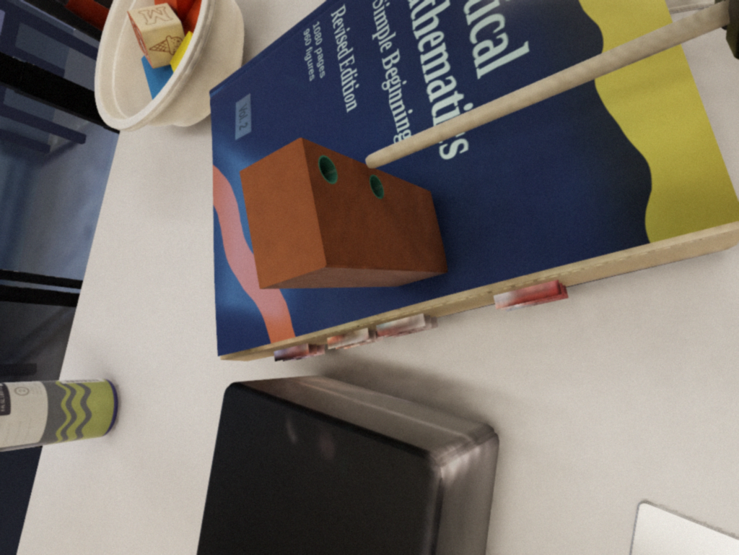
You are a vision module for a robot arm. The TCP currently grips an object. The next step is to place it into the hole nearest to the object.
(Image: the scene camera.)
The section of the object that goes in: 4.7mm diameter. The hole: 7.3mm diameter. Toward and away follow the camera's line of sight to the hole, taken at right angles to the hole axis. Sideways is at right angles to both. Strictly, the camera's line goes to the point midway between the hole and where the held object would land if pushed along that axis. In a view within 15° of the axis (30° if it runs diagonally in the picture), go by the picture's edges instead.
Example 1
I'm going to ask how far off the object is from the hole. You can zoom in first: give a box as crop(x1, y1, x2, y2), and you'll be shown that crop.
crop(320, 90, 450, 220)
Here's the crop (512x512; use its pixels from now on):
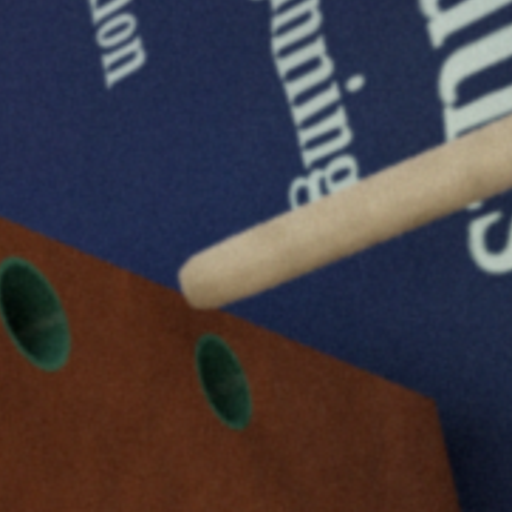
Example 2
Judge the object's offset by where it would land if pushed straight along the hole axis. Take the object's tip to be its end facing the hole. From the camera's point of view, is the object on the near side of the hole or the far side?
The near side.
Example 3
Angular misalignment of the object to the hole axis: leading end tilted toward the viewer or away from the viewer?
toward
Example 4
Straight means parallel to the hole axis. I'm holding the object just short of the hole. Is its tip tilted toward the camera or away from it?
Toward the camera.
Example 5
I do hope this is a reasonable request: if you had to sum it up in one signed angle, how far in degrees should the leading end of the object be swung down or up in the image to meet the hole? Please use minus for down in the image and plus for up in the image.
-1.9°
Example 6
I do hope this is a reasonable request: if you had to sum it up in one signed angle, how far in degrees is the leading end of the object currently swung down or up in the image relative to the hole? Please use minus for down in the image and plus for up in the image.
+1.9°
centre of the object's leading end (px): [189, 288]
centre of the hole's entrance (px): [224, 381]
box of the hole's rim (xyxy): [198, 339, 248, 424]
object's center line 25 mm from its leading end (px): [481, 164]
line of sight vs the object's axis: 67.7°
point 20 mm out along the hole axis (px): [437, 289]
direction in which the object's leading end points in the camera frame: [-0.86, 0.24, 0.45]
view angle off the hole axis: 63.6°
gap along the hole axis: 2.3 mm
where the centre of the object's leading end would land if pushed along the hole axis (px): [166, 299]
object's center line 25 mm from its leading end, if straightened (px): [471, 155]
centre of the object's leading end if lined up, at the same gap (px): [246, 372]
